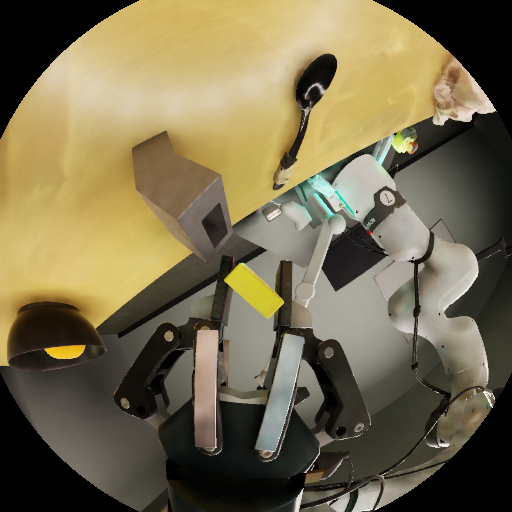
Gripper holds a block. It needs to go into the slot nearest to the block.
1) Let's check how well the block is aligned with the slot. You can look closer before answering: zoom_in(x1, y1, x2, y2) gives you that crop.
zoom_in(120, 170, 310, 360)
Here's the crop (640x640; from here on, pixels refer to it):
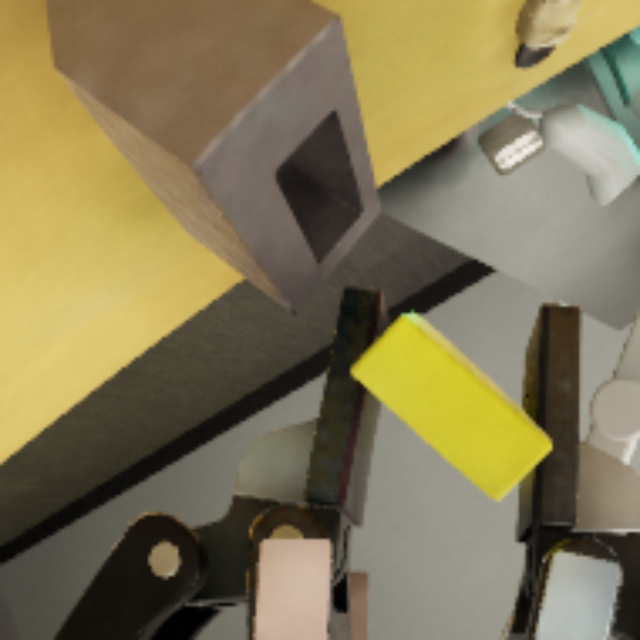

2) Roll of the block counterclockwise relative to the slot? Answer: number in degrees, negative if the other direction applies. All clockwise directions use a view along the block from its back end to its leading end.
+14

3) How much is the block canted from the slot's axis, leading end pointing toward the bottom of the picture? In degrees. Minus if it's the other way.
-9

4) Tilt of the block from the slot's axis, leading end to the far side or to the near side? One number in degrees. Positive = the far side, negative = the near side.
-8

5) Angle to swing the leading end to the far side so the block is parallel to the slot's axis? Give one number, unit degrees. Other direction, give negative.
+8

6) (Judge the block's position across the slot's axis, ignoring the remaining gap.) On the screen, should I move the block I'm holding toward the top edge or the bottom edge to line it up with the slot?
top

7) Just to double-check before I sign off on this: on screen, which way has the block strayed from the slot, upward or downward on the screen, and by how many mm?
Downward, 13 mm

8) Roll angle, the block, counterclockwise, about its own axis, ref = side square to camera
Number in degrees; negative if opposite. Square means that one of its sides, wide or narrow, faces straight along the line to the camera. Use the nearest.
+5

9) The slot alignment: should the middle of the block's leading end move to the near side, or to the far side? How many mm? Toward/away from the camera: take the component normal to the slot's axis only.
4 mm to the near side

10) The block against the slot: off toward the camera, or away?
away
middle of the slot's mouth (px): (326, 195)
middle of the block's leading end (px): (386, 335)
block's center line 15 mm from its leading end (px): (454, 398)
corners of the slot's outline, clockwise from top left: (336, 104), (364, 210), (318, 266), (273, 173)
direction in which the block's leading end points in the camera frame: [-0.73, -0.68, 0.05]
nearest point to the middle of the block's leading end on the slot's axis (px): (428, 262)
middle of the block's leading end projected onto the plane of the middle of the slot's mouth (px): (288, 266)
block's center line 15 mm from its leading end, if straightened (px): (462, 388)
